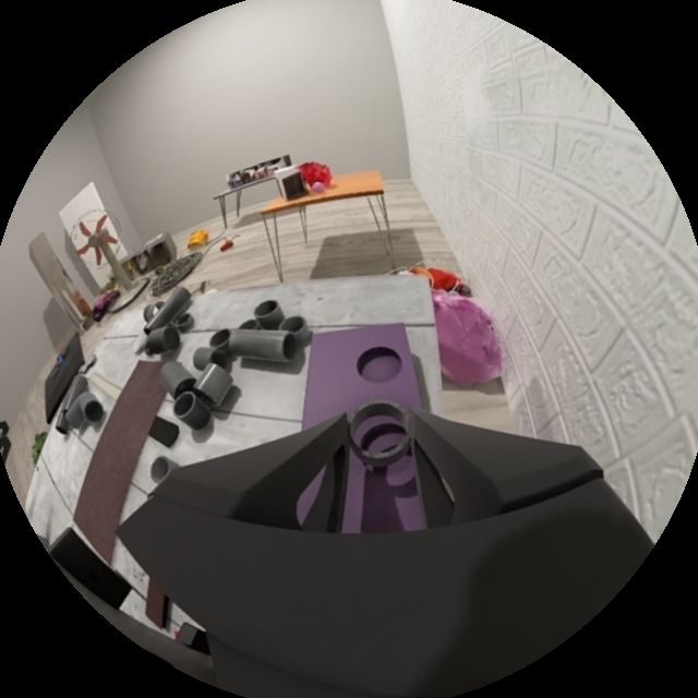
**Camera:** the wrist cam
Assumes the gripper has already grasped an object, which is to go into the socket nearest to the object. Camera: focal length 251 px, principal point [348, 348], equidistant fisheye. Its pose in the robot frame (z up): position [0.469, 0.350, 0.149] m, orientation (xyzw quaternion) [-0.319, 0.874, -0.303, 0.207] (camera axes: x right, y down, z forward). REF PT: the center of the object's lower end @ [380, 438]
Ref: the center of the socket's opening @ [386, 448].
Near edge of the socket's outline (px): [390, 474]
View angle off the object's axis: 25°
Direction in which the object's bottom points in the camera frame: [0.16, 0.71, 0.68]
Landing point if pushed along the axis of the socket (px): [382, 448]
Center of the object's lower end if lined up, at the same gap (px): [385, 437]
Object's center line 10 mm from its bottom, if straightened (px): [378, 429]
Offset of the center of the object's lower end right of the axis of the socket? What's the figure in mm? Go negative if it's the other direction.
-2.4
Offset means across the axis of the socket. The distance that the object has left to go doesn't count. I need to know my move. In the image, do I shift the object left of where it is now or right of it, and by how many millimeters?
Right of it, 2.4 mm
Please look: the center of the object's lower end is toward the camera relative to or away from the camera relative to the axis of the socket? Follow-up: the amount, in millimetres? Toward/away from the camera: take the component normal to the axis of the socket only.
Away, 0.3 mm
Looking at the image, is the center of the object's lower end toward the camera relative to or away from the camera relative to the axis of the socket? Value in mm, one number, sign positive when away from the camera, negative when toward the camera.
0.3
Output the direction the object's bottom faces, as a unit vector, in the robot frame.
[-0.04, 0.05, -1.00]
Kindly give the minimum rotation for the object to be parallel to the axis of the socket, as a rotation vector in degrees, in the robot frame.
[-3, -2, 0]
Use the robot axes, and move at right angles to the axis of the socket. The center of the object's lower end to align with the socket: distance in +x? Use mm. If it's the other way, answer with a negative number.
-1.9
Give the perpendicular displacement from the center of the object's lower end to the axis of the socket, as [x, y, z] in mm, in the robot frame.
[-1.9, -1.5, 0.0]
